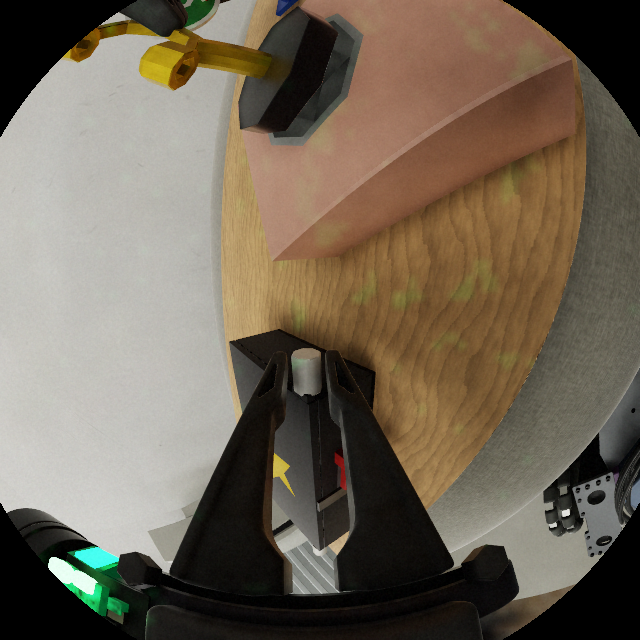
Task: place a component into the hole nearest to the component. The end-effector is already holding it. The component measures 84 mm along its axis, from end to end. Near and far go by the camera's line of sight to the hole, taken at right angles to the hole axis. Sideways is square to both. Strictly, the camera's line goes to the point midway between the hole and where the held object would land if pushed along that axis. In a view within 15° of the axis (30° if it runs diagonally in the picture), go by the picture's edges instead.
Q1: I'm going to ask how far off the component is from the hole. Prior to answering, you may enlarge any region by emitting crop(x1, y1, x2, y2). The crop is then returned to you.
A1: crop(180, 0, 450, 270)
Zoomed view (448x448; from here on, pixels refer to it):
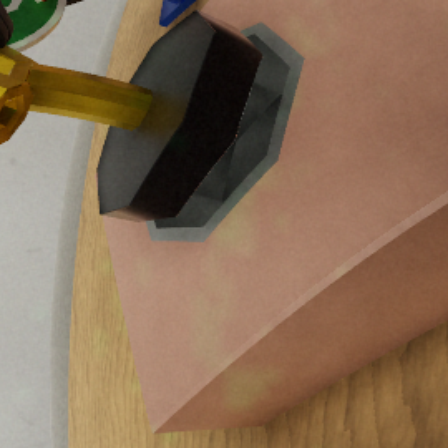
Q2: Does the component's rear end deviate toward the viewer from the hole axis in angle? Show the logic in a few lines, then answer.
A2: If it were straight, the component would be seen about 65° from end-on
It's seen about 70° from end-on
Its rear end leans 70 - 65 = 5° away from the viewer, so its leading end points toward the viewer
=> no
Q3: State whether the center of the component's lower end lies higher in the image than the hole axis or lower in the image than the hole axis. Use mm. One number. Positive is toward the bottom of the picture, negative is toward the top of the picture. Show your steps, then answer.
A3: Leading end at (186, 124), hole at (200, 129)
Gap along the axis ≈ 3.5 mm
Pushed straight in, it lands at (200, 129)
Its miss has a component of 0.3 px toward the top of the picture
Scale that way ≈ 4.37 px/mm
Offset = 0.3 / 4.37 = 0.1 mm
=> -0.1
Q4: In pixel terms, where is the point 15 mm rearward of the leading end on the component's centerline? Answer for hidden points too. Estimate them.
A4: (117, 103)
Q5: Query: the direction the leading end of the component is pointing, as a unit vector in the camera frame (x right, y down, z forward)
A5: [0.81, -0.12, 0.58]
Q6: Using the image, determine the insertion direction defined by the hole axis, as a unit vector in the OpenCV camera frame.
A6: [0.78, -0.20, 0.59]
